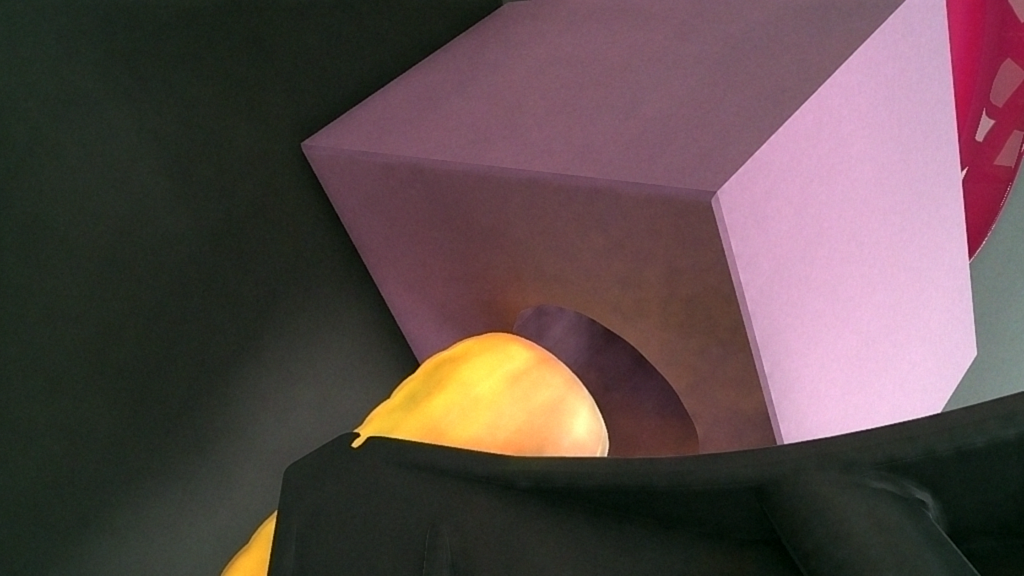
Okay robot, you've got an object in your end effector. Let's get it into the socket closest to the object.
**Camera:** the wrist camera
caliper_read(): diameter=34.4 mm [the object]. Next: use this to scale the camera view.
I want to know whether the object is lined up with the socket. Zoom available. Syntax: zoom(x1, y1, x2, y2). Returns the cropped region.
zoom(370, 196, 750, 576)
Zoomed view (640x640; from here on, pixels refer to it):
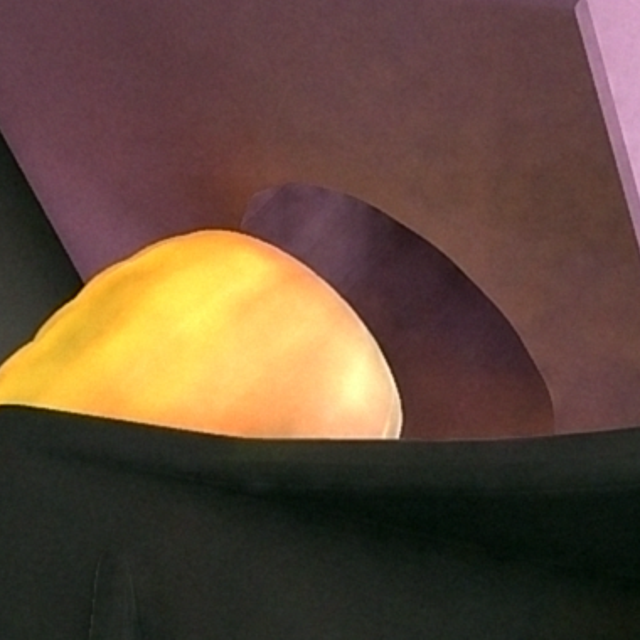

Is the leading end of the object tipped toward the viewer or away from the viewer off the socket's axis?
toward

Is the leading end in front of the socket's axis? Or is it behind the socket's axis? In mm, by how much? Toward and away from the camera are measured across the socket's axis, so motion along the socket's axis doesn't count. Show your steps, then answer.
Leading end at (329, 295), socket at (388, 336)
Gap along the axis ≈ 2.0 mm
Pushed straight in, it lands at (342, 281)
Its miss has a component of 8.3 px toward the viewer
Scale that way ≈ 4.72 px/mm
Offset = 8.3 / 4.72 = 1.8 mm
Answer: in front, 1.8 mm

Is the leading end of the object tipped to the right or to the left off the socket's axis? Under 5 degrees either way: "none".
none
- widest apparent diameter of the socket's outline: 394 px
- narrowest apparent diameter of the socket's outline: 177 px
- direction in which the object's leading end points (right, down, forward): [0.69, -0.67, 0.26]
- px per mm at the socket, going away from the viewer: 4.7
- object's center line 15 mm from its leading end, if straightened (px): (226, 402)
